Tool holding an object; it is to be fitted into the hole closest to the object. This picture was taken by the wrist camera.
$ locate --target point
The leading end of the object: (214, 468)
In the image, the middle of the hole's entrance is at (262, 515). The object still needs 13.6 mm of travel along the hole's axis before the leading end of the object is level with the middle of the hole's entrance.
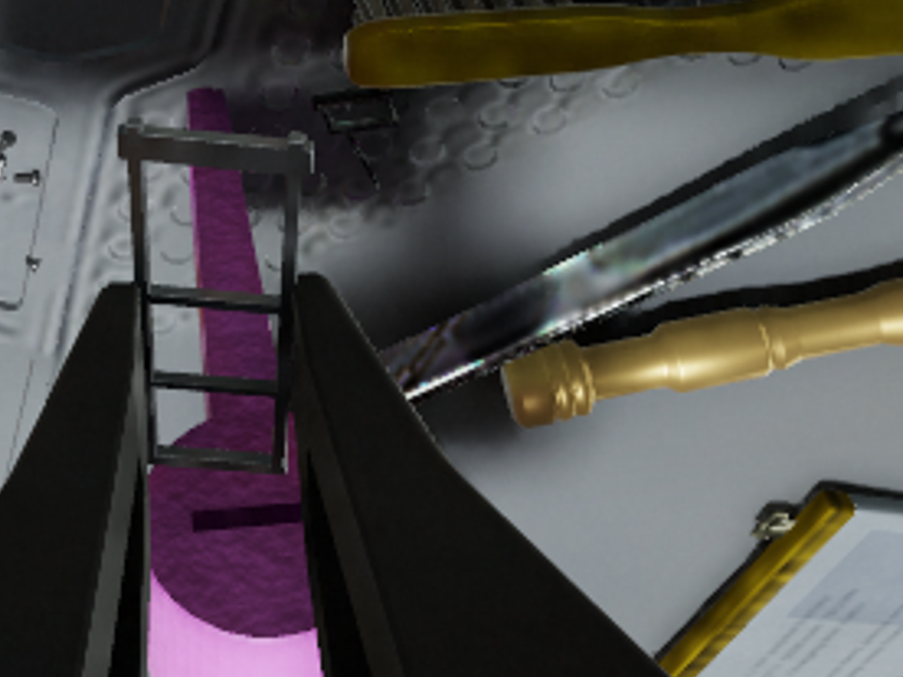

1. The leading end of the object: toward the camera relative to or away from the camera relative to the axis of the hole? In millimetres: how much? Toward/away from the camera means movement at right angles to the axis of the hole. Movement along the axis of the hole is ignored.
3.5 mm toward
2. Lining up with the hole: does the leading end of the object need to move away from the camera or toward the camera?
Away
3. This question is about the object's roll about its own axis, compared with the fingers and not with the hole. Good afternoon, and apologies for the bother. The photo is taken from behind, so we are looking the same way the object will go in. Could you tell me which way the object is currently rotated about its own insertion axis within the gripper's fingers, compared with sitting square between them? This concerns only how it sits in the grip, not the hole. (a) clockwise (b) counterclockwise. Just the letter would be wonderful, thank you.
a
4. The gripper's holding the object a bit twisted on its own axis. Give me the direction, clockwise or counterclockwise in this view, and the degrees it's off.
Clockwise, 11°
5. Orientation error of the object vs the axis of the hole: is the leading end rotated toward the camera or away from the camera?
Toward
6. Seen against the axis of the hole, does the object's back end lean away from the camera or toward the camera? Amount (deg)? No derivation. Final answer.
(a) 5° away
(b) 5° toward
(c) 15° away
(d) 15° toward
a
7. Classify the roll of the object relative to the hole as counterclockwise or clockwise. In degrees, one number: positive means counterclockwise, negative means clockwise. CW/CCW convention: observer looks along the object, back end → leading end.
-14
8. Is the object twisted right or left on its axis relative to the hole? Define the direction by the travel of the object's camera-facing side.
Left
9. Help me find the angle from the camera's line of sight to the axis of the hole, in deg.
32
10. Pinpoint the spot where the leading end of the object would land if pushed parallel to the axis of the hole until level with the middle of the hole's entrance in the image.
(216, 546)
